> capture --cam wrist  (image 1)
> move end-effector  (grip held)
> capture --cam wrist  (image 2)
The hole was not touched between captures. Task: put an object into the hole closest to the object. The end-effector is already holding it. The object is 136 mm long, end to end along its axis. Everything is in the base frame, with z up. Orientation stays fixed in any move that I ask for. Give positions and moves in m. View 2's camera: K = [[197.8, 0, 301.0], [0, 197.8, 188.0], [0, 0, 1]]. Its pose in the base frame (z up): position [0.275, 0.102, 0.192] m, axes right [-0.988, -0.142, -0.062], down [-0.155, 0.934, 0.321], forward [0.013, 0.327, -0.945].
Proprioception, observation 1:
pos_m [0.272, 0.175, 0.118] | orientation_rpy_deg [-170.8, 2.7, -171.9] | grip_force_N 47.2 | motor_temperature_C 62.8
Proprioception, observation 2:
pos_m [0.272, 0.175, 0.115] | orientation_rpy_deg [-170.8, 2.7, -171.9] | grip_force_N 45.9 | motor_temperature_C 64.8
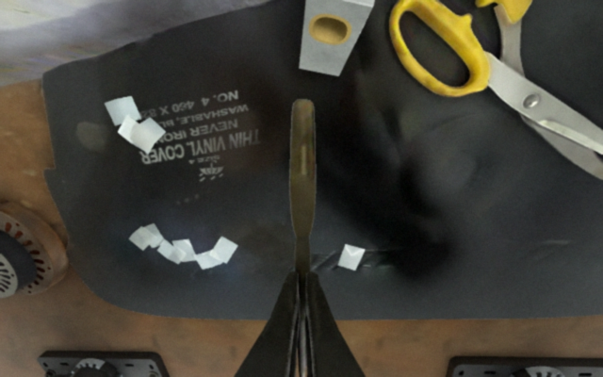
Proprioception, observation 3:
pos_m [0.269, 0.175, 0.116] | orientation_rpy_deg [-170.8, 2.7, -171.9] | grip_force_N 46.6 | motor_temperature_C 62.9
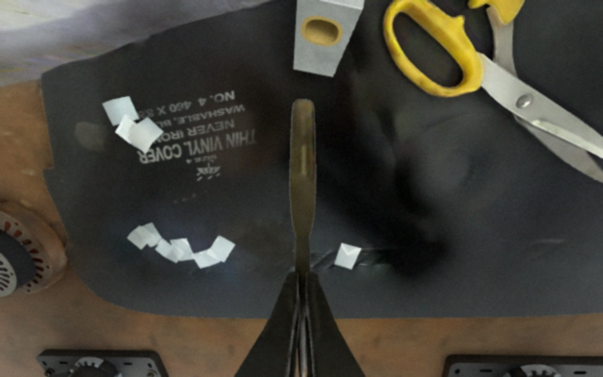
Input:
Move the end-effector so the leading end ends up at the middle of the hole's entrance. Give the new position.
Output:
[0.264, 0.142, 0.118]
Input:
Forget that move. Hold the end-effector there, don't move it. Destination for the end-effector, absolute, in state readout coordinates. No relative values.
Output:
[0.269, 0.175, 0.116]
